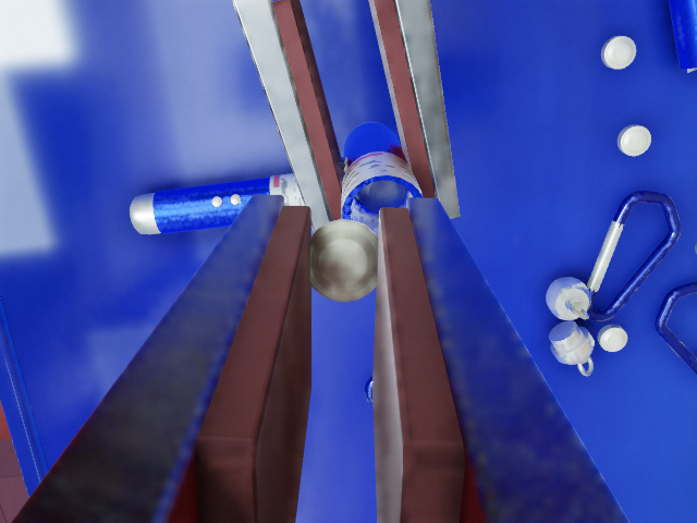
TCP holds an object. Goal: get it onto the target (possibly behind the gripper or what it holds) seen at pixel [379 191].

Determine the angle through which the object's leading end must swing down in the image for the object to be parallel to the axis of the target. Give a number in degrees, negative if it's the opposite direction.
-14

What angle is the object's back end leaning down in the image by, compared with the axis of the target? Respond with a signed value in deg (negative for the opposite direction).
-14

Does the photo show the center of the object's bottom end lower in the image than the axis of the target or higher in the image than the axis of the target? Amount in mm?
higher, 3 mm

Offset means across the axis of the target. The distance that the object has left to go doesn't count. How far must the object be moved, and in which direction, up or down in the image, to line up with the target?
3 mm down

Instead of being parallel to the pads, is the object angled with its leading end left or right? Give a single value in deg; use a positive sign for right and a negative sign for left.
1

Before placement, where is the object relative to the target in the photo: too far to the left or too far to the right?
It's too far to the left.

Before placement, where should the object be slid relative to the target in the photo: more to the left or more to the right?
It should be slid more to the right.

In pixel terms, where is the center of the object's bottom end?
(344, 258)

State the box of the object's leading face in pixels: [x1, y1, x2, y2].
[304, 218, 384, 298]

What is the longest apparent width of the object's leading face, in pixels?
80 px

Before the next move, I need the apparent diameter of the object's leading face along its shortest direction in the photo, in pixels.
78 px

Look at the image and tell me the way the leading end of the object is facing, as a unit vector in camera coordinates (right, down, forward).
[0.02, -0.11, 0.99]

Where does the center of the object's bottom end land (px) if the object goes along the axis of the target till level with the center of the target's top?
(350, 174)
